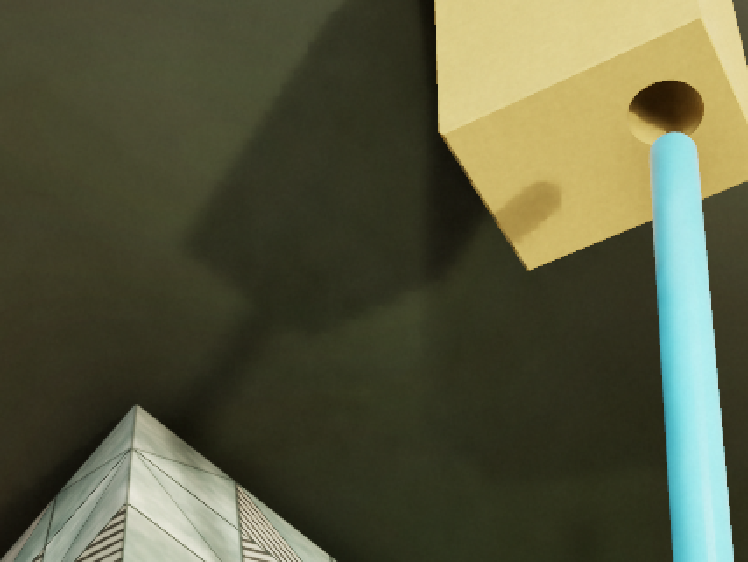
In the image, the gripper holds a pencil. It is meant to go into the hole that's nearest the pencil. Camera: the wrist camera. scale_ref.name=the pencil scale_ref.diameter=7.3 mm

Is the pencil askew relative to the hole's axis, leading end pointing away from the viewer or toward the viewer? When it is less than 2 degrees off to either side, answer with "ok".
ok
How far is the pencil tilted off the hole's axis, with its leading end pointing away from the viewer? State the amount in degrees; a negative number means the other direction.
1.0
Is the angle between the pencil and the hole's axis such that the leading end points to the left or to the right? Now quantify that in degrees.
3.3 degrees right
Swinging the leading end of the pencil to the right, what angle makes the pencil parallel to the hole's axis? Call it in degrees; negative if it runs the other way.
-3.3
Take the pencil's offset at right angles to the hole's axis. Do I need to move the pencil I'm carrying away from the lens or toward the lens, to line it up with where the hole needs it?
I need to move it away from the lens.
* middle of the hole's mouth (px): (665, 113)
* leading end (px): (672, 149)
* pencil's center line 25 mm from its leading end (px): (680, 257)
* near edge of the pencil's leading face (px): (669, 129)
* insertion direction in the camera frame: [-0.01, -0.80, 0.60]
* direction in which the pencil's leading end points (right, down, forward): [0.05, -0.80, 0.60]
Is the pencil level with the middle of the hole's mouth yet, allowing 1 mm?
no
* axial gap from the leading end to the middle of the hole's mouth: 15 mm
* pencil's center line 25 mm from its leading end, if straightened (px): (691, 258)
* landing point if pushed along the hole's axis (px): (662, 91)
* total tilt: 3.4 degrees
